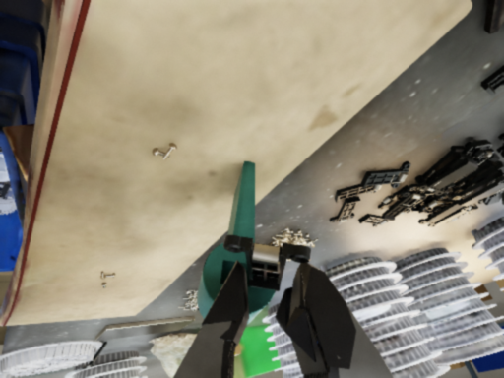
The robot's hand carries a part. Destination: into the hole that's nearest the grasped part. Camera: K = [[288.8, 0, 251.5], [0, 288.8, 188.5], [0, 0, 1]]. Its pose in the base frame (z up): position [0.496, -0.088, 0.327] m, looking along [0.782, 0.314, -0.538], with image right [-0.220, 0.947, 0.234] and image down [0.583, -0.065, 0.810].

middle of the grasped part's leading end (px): (264, 281)
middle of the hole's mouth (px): (241, 274)
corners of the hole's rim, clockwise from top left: (223, 260), (260, 265), (259, 288), (220, 283)
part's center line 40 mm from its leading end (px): (265, 258)
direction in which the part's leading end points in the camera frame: [0.03, 0.50, 0.87]
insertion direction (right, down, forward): [-0.22, 0.58, 0.78]
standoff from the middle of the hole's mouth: 8 mm
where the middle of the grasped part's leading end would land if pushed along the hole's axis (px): (260, 287)

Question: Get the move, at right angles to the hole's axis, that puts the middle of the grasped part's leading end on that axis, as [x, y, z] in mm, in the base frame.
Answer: [0.0, -8.6, -8.4]

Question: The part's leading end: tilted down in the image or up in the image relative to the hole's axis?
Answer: up

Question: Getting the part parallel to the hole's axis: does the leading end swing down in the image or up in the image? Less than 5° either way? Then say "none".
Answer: down

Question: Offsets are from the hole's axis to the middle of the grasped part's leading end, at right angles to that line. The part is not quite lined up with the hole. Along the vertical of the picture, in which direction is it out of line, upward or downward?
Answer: Downward

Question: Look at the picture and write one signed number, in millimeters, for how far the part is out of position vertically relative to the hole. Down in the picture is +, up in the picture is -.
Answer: +6 mm

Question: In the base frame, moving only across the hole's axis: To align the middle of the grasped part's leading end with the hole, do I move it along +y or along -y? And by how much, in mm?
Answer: -y, 9 mm

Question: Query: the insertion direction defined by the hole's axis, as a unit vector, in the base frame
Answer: [1.00, 0.00, 0.00]

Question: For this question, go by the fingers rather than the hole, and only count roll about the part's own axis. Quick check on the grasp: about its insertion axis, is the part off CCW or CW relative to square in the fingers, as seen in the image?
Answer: CW

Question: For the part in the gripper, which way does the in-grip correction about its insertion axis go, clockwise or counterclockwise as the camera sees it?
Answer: counterclockwise

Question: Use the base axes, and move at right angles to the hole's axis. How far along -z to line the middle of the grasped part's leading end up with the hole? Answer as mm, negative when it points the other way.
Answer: 8

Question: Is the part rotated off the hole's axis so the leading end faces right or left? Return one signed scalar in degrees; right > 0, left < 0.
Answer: 14

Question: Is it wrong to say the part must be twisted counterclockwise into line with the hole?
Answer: No

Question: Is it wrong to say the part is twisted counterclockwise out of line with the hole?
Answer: Yes
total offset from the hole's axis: 12 mm
